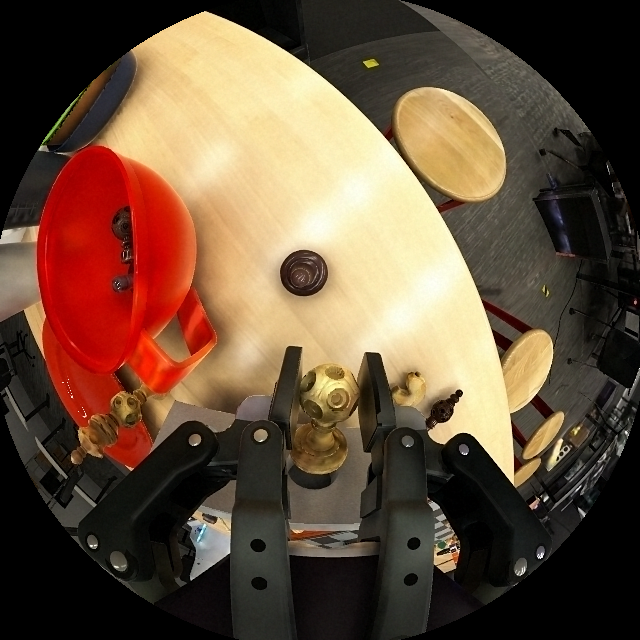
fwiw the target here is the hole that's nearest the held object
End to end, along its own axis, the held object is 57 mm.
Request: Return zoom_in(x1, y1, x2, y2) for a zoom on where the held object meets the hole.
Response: zoom_in(210, 310, 420, 520)
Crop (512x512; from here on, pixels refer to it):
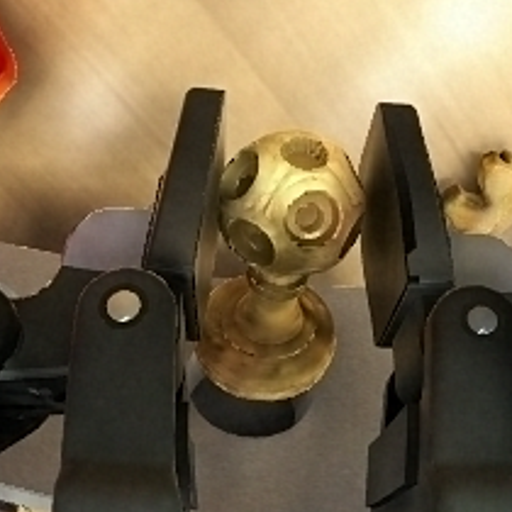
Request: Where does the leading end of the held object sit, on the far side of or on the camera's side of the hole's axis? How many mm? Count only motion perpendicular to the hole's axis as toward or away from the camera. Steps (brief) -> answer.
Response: Leading end at (263, 344), hole at (252, 376)
Gap along the axis ≈ 19.6 mm
Pushed straight in, it lands at (253, 375)
Its miss has a component of 1.2 px away from the camera
Scale that way ≈ 3.41 px/mm
Offset = 1.2 / 3.41 = 0.4 mm
=> far side, 0.4 mm
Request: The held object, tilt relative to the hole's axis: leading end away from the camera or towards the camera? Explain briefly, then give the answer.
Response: If it were straight, the held object would be seen about 26° from end-on
It's seen about 33° from end-on
Its back end leans 33 - 26 = 7° away from the camera, so its leading end points towards the camera
=> towards
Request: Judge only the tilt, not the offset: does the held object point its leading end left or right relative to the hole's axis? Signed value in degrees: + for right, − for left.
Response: +3
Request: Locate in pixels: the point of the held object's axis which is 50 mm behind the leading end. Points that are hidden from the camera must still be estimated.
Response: (297, 185)
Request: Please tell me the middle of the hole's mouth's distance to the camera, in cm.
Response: 15.1 cm
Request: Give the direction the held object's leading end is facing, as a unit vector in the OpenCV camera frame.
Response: [-0.12, 0.91, 0.41]
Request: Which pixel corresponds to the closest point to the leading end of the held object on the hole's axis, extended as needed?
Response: (262, 346)
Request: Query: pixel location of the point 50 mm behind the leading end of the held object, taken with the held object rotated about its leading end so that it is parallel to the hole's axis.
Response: (303, 214)
